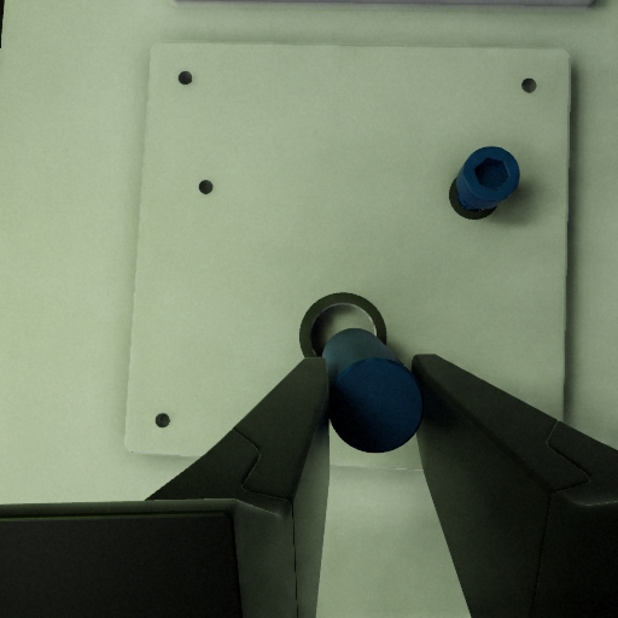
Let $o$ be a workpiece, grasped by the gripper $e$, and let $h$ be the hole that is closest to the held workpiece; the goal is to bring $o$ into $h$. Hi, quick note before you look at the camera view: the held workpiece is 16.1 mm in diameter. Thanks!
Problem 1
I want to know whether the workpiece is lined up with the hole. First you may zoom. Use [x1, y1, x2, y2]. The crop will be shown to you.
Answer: [270, 290, 450, 470]
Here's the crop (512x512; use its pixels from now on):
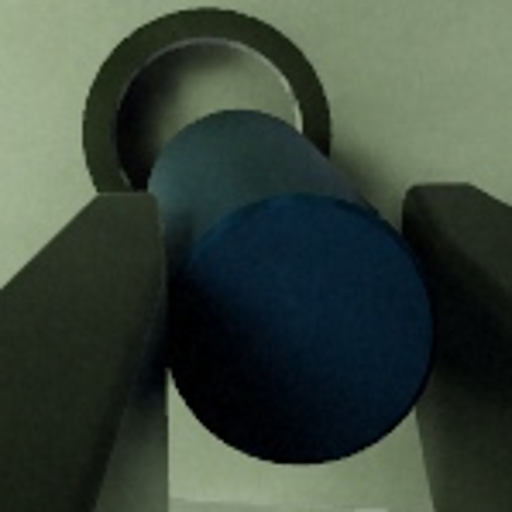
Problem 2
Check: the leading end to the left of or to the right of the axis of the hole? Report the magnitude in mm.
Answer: Right, 2.8 mm
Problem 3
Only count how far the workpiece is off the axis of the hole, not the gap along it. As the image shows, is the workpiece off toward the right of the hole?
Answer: Yes
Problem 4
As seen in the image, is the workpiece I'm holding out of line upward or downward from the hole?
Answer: downward
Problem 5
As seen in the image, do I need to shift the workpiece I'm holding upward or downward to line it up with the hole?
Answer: upward
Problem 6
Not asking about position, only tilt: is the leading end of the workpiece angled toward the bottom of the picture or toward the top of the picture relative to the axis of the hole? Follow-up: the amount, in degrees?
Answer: Up, 8 deg
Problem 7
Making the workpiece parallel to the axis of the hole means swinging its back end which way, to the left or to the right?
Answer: Left
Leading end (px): [238, 200]
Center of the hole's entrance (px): [206, 132]
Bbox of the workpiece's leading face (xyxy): [147, 109, 329, 290]
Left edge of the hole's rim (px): [109, 132]
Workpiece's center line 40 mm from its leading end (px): [285, 298]
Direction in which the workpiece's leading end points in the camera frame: [0.00, -0.07, 1.00]
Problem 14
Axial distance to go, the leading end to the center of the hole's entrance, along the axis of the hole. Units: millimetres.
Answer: Can't tell exactly when looking along the axis: about 0 to 11 mm. A look from the side would settle it.
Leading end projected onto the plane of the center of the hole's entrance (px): [238, 199]
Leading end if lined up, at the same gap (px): [206, 131]
